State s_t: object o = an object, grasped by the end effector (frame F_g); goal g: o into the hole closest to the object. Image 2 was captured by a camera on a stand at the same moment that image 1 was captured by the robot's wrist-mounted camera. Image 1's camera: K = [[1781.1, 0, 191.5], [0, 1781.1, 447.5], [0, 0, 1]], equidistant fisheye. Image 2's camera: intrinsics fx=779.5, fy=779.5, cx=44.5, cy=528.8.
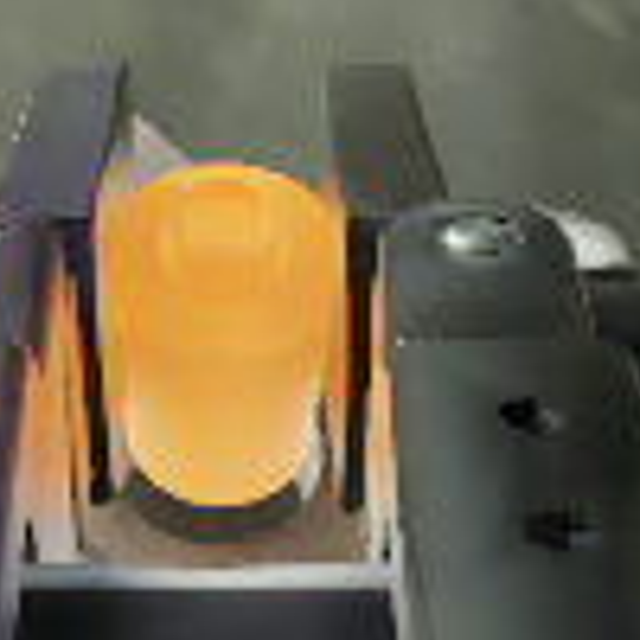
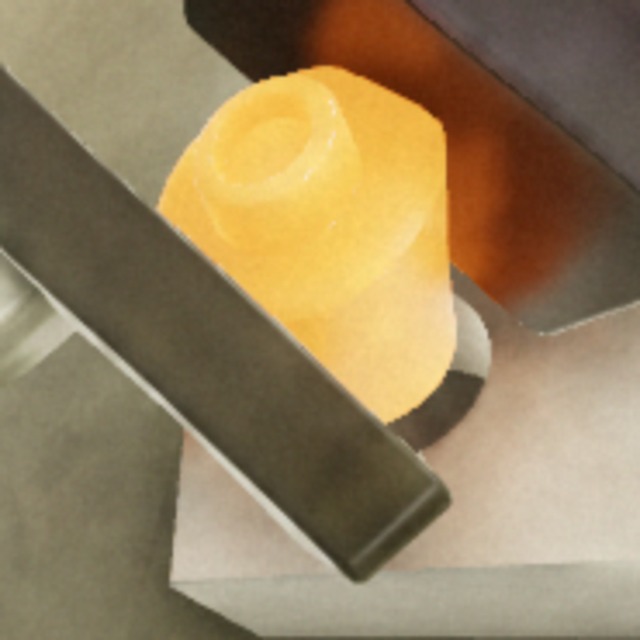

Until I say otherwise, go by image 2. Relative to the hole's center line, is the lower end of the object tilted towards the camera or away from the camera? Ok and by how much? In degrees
7 deg away
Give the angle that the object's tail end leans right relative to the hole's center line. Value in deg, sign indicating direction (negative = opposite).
3
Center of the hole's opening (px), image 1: (215, 446)
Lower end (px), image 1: (219, 425)
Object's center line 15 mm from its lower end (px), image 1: (223, 319)
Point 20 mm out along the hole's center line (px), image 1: (223, 338)
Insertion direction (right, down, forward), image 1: [-0.02, 0.41, 0.91]
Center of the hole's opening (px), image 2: (376, 373)
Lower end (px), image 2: (356, 347)
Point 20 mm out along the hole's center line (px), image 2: (296, 246)
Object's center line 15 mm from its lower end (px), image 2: (315, 257)
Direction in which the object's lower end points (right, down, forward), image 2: [0.53, 0.24, 0.81]
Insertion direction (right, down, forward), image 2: [0.61, 0.32, 0.73]
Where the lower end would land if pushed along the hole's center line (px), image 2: (373, 373)
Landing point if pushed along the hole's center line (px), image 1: (217, 449)
